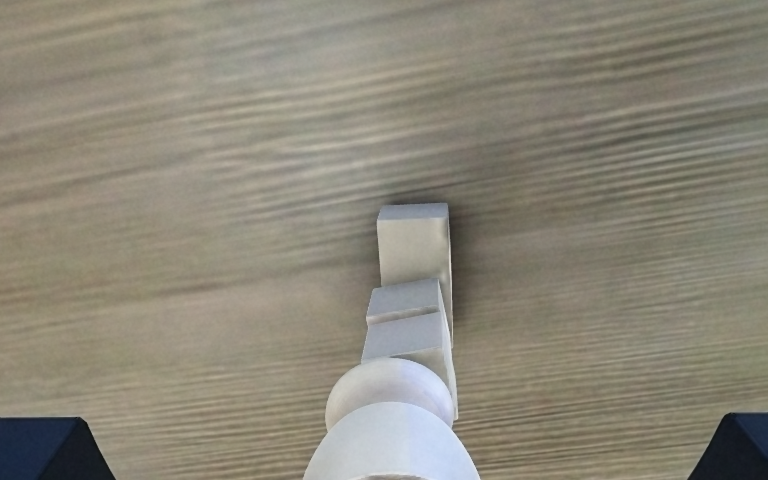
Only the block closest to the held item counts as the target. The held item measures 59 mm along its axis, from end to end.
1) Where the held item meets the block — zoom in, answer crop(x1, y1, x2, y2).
crop(270, 270, 480, 480)
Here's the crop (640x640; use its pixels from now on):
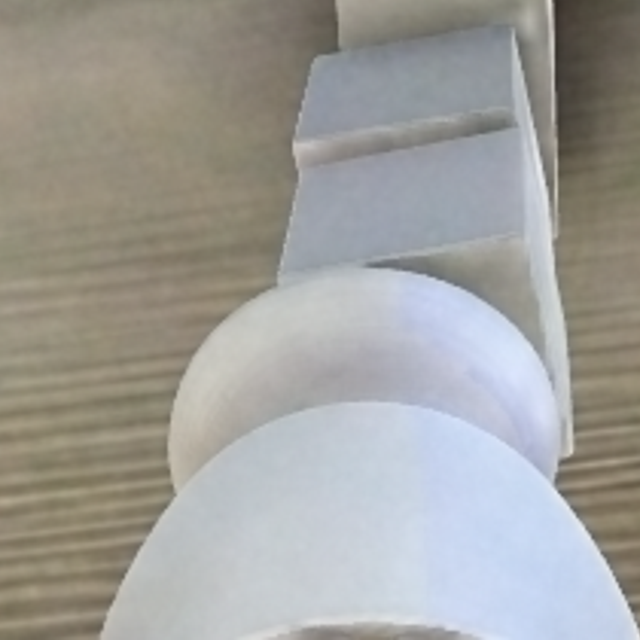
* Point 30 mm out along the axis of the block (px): (419, 542)
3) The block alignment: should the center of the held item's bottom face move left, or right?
Right
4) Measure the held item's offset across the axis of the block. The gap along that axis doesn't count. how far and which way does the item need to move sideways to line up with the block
6.3 mm right
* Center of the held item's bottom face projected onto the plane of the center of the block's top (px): (372, 356)
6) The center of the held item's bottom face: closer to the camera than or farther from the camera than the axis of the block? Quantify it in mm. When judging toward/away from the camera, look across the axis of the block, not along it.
1.7 mm closer
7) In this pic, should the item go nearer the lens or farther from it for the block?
Farther
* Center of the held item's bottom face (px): (364, 437)
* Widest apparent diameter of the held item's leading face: 387 px
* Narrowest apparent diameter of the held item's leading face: 331 px
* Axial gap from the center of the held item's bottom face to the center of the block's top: 15.7 mm
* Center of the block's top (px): (426, 374)
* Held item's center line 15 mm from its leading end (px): (366, 526)
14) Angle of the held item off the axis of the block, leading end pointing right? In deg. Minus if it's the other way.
-4
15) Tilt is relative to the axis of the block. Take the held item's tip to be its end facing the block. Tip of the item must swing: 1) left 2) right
2
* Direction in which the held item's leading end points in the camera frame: [0.00, -0.31, 0.95]
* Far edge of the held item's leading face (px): (354, 600)
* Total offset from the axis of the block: 6.5 mm
